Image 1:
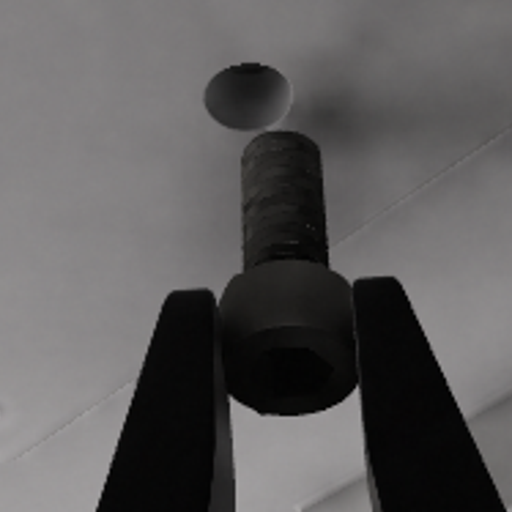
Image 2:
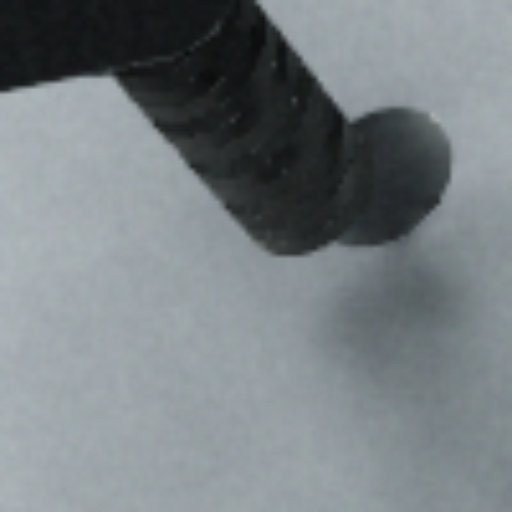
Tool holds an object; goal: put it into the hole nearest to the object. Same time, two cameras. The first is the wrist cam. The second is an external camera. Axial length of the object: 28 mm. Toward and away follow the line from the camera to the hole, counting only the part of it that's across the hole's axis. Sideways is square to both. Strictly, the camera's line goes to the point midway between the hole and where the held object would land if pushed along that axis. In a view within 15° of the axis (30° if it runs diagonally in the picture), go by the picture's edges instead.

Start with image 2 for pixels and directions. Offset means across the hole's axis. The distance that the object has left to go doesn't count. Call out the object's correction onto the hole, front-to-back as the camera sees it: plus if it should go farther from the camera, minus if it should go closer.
+2.8 mm

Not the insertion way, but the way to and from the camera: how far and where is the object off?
2.8 mm too close to the camera

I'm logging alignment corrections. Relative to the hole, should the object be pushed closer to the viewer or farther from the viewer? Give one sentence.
It should be pushed farther from the viewer.

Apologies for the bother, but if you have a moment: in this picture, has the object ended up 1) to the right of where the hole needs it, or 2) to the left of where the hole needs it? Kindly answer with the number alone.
2
